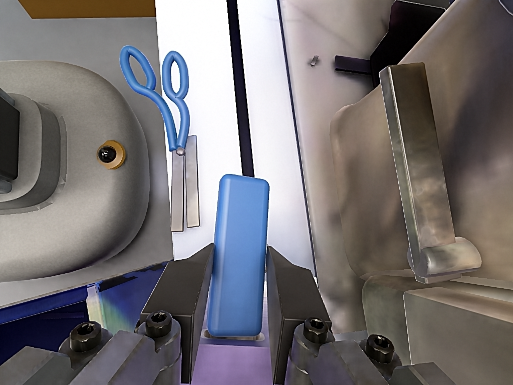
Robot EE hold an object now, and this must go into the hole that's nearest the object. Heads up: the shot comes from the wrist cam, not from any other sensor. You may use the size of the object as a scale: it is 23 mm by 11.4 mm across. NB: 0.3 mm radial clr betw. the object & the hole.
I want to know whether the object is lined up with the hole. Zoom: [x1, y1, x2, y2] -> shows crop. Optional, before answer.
[50, 85, 350, 385]
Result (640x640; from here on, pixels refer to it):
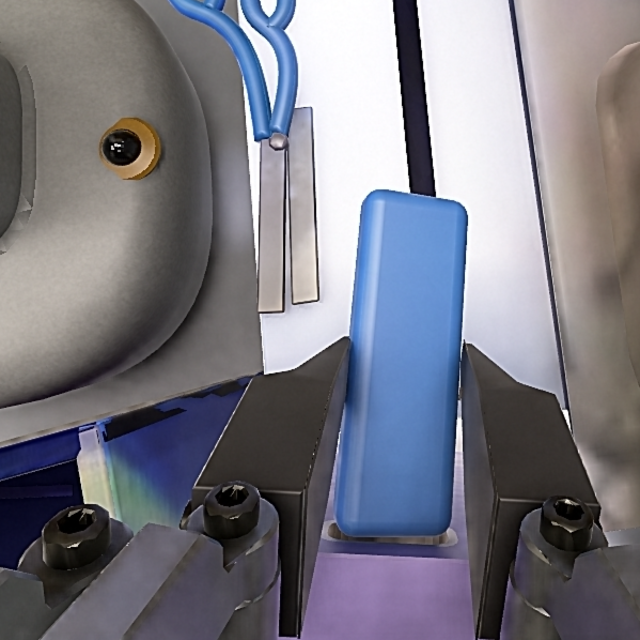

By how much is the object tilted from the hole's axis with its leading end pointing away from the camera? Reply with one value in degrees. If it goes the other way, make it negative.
-1

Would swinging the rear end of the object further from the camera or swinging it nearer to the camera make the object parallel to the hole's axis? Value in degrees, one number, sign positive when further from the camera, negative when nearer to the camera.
-1

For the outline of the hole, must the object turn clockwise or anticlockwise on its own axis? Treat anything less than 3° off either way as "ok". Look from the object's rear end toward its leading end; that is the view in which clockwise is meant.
Clockwise

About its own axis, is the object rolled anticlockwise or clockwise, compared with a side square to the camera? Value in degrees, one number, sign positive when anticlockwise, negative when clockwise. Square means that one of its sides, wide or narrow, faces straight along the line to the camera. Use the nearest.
+14

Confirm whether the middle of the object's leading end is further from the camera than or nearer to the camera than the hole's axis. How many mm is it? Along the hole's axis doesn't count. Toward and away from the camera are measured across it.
Nearer, 2 mm

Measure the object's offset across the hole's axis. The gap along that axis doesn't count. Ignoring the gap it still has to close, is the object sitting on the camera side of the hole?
Yes

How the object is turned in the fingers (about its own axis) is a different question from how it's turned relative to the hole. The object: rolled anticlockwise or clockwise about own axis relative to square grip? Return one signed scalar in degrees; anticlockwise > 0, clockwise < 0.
+13

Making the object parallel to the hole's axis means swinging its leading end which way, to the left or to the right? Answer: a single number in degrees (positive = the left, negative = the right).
0

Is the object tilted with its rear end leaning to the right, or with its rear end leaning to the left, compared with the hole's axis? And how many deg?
0°

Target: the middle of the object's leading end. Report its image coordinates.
(391, 534)

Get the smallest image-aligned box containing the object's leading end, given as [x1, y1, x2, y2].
[336, 526, 446, 542]

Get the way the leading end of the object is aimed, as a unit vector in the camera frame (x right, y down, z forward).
[-0.07, 0.98, -0.20]

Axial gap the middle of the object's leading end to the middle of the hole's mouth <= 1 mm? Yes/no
Yes

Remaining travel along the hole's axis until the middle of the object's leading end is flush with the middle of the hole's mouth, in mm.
0 mm

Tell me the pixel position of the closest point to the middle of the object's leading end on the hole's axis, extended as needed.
(388, 530)
